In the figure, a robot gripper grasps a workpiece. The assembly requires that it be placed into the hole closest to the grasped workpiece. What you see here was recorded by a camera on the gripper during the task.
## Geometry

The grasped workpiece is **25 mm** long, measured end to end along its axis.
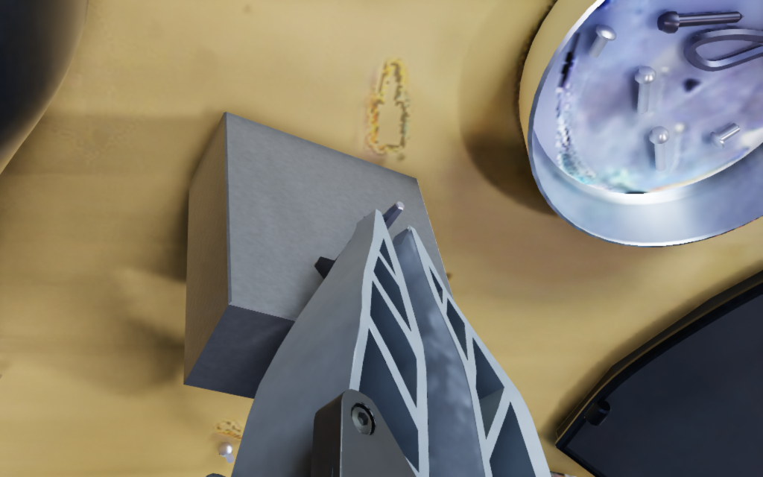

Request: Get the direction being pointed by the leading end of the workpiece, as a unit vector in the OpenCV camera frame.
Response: [-0.47, 0.60, 0.65]
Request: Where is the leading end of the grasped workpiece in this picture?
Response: (341, 275)
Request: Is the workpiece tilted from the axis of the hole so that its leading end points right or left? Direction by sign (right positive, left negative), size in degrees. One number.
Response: -4
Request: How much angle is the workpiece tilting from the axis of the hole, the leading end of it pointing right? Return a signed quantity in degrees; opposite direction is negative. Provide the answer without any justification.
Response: -4
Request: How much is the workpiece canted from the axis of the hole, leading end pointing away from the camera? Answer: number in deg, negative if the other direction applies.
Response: +9
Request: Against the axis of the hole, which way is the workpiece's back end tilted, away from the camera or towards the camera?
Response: Towards
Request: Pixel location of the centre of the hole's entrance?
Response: (330, 270)
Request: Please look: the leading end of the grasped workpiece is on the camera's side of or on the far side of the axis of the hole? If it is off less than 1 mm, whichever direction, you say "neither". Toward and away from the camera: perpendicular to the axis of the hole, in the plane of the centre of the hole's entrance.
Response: Camera's side
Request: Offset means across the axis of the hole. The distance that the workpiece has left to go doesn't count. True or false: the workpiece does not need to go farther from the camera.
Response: False
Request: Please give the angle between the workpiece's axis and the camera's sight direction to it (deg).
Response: 46
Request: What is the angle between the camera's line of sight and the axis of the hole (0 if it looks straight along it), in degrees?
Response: 55
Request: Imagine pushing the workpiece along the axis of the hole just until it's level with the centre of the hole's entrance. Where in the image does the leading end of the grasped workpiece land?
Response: (336, 283)
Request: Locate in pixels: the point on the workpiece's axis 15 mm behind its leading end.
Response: (374, 233)
